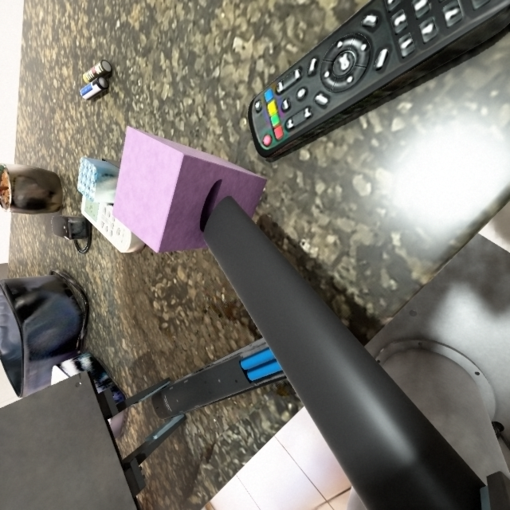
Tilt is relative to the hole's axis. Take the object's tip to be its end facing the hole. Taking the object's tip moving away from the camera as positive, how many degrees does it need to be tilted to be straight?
-13°

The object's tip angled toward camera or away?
away

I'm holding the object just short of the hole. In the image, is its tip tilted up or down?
Up

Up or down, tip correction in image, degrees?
Down 15°

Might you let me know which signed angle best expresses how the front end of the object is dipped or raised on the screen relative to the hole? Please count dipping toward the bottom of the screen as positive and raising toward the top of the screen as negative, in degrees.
-15°

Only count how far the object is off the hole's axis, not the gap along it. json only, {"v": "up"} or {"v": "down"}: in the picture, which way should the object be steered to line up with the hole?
{"v": "up"}

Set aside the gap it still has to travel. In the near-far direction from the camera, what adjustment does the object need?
Move it nearer the camera.

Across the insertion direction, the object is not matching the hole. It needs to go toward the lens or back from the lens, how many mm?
Toward the lens, 3.4 mm.
